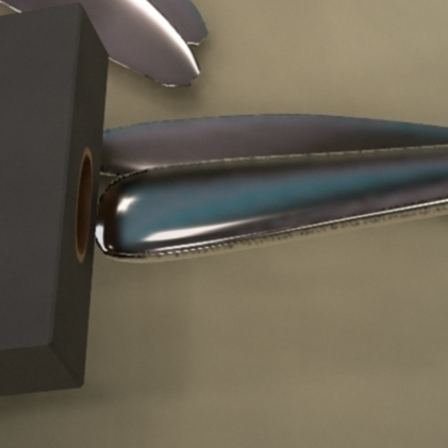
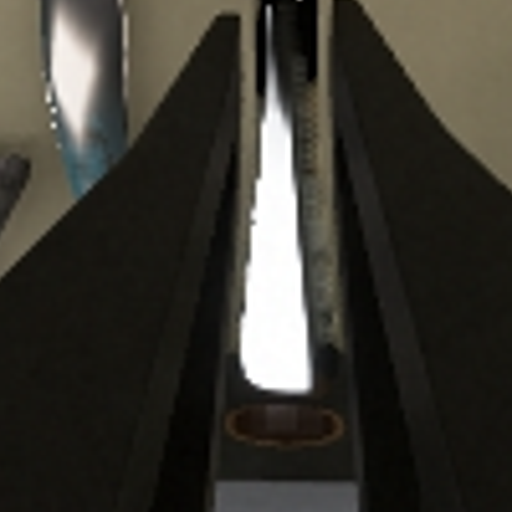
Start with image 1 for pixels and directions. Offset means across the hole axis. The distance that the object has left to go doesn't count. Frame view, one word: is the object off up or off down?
down
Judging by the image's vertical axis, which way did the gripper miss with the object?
Down
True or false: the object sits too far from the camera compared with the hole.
True
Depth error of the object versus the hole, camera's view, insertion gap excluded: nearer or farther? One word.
farther
